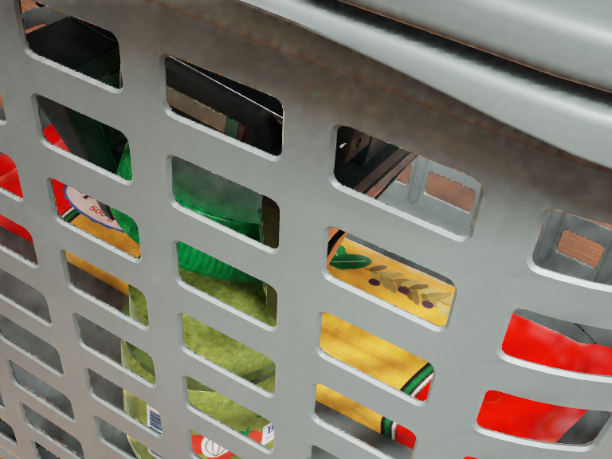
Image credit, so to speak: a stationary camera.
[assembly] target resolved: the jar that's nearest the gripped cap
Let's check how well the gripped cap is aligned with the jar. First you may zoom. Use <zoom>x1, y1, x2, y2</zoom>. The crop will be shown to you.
<zoom>40, 130, 350, 440</zoom>
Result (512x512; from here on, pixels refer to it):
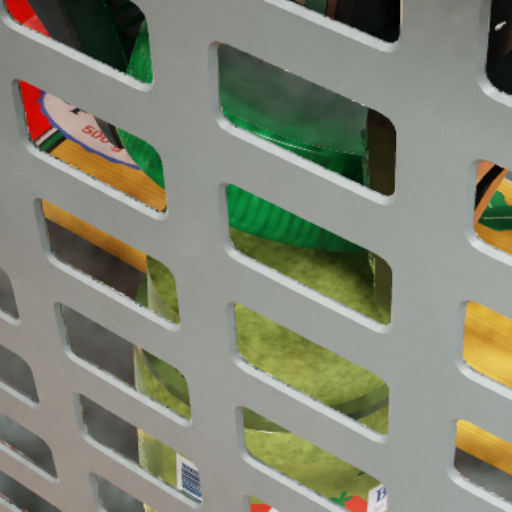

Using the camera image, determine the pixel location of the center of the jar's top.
(291, 248)

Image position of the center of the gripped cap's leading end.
(279, 153)

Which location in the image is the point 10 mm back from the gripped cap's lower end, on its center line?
(294, 111)

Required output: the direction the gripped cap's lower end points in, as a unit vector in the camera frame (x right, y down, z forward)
[-0.34, 0.83, 0.44]

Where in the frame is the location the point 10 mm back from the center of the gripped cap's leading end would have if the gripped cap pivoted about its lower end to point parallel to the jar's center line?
(280, 113)

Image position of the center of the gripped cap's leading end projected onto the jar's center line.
(294, 161)

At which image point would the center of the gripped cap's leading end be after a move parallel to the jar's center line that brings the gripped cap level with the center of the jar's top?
(277, 240)

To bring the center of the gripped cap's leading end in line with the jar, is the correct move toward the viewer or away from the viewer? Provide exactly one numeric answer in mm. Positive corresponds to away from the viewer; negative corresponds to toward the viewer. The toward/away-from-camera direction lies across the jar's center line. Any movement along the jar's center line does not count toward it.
-2.5

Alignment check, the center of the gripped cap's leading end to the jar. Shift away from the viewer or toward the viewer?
toward

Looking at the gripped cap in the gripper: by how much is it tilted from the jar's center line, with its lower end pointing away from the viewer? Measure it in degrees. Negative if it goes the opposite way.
-10

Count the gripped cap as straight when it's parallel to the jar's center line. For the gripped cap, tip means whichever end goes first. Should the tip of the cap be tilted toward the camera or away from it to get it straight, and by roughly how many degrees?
Away from the camera, 10°

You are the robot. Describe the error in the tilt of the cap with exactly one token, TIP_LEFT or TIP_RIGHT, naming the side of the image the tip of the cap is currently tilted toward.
TIP_LEFT

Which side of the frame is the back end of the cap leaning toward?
Right
